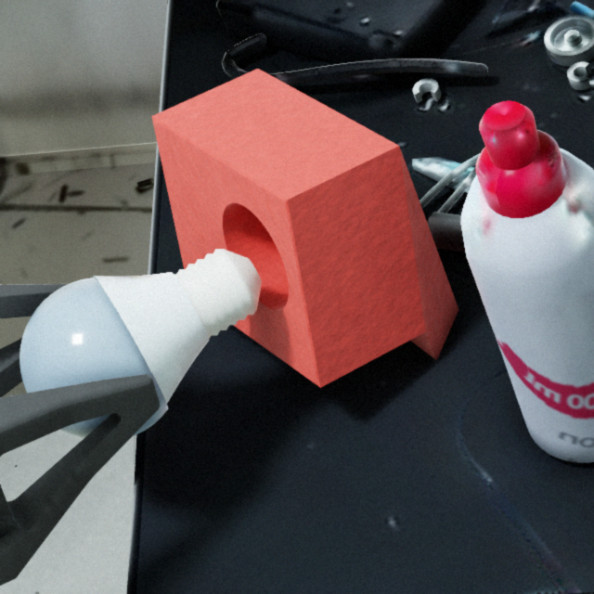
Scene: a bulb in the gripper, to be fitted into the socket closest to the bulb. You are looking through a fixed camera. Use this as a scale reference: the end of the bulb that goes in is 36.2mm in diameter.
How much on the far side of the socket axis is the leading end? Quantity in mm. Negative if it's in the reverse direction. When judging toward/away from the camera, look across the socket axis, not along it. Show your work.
Leading end at x=254, y=270, socket at x=254, y=257
Gap along the axis ≈ 4.4 mm
Pushed straight in, it lands at x=264, y=265
Its miss has a component of 5.2 px closer to the camera
Scale that way ≈ 1.17 px/mm
Offset = 5.2 / 1.17 = 4.4 mm
=> -4.4

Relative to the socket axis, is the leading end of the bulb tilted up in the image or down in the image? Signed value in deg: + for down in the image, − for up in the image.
-3

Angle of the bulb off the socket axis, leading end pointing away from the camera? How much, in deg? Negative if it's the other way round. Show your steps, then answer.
If it were straight, the bulb would be seen about 66° from end-on
It's seen about 82° from end-on
Its back end leans 82 - 66 = 16° farther from the camera, so its leading end points closer to the camera
=> -16
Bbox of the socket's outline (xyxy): [222, 202, 288, 310]
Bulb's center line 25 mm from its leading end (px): x=191, y=306
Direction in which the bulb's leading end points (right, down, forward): [0.86, -0.49, 0.14]
